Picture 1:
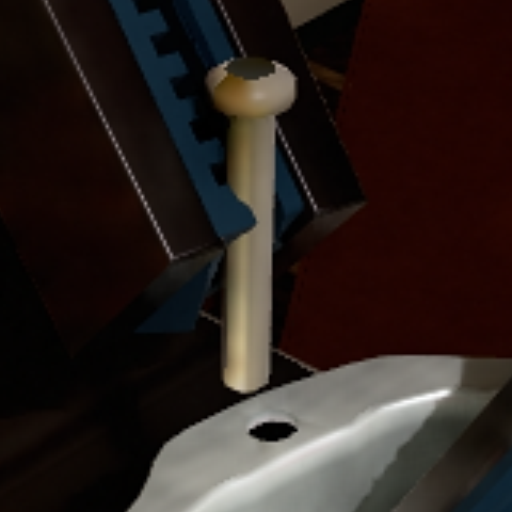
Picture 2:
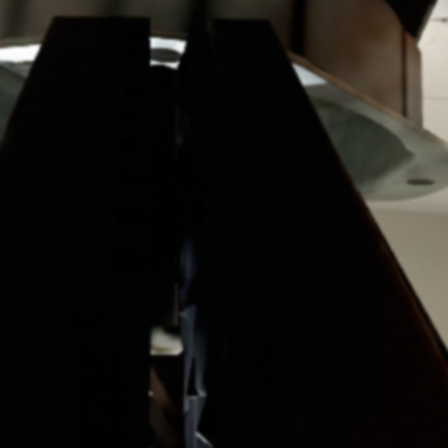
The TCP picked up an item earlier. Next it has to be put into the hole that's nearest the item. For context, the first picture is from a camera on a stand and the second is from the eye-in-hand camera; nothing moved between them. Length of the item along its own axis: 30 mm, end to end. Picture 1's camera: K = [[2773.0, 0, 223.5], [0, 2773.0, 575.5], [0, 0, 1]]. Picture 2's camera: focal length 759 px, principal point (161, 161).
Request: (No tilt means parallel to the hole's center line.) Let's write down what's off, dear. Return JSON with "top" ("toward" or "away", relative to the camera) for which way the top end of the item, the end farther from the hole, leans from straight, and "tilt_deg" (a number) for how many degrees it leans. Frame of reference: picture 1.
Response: {"top": "away", "tilt_deg": 3}
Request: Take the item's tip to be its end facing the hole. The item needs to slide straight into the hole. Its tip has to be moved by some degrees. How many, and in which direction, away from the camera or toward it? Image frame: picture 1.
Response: 3 degrees, away from the camera.
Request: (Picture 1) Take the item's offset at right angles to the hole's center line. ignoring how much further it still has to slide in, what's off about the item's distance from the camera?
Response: it's too far
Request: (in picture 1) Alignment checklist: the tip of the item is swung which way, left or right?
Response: left
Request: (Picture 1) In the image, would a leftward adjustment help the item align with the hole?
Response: No
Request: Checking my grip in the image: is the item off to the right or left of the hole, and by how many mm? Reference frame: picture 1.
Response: Left, 2 mm
